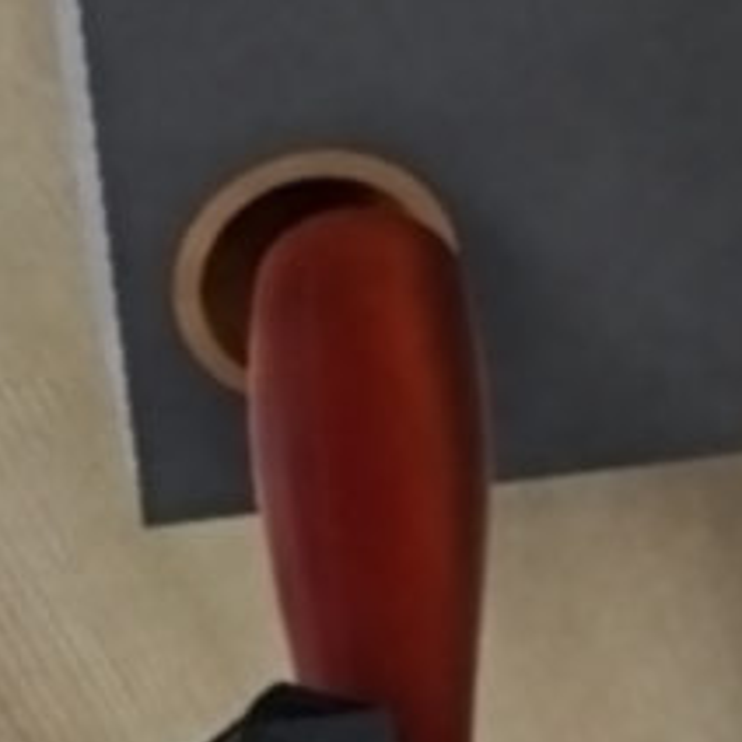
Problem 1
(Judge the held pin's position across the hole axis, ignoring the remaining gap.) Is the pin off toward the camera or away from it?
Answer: toward
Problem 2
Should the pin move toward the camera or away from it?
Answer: away
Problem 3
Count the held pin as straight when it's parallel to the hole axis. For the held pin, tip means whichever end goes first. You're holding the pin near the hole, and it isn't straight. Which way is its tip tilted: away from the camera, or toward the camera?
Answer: toward
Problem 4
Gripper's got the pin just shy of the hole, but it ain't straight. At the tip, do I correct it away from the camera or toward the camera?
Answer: Away
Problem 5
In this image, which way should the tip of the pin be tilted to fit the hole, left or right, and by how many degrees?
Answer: Left, 12 degrees
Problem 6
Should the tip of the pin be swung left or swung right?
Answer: It should be swung left.
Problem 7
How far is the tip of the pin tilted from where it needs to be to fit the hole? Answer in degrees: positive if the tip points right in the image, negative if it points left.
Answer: +12°
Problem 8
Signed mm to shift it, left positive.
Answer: 3.4 mm
